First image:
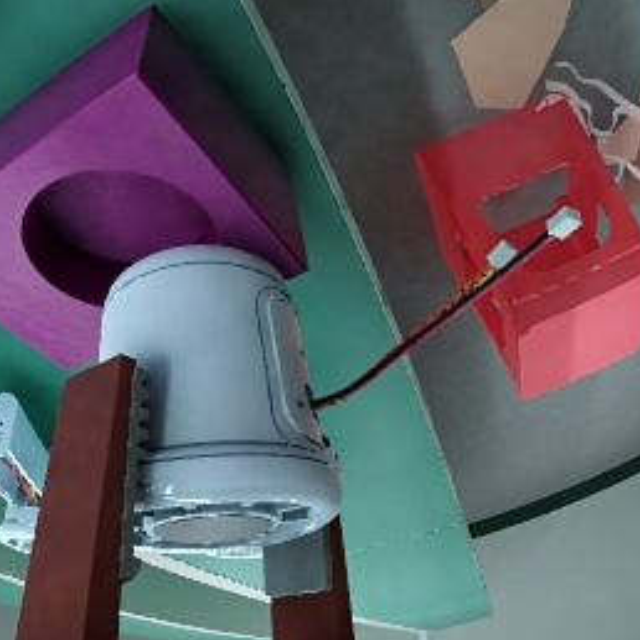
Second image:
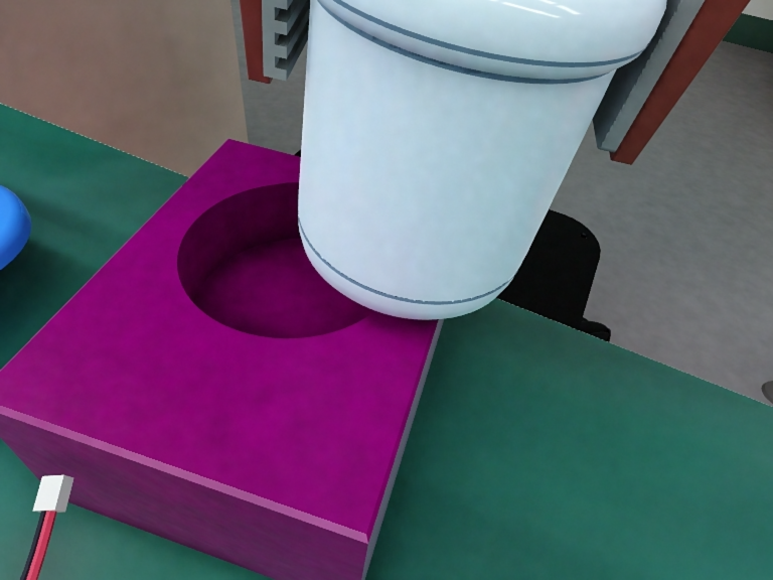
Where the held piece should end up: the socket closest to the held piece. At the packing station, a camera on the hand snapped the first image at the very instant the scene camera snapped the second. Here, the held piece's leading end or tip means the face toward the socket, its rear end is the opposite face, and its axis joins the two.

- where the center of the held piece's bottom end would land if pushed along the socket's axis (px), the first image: (197, 289)
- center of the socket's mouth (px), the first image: (118, 248)
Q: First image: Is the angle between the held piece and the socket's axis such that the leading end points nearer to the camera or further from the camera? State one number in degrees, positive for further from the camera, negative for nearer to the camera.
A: -2
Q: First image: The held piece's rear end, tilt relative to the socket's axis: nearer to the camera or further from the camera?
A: further
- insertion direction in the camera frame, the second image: [-0.09, 0.68, 0.73]
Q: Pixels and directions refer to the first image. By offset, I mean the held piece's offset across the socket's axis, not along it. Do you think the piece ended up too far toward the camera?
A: No
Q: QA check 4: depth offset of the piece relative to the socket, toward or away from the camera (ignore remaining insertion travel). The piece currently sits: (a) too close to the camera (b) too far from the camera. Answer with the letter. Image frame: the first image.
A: b
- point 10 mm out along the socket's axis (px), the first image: (113, 276)
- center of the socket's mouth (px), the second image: (294, 249)
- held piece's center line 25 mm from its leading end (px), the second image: (431, 151)
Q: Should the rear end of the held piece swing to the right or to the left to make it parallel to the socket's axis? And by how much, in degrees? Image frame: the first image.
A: 4° left
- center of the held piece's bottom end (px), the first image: (197, 300)
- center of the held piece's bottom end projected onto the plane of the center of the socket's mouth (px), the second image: (404, 256)
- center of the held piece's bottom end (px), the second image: (407, 244)
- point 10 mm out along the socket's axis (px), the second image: (292, 216)
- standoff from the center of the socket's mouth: 4.1 mm
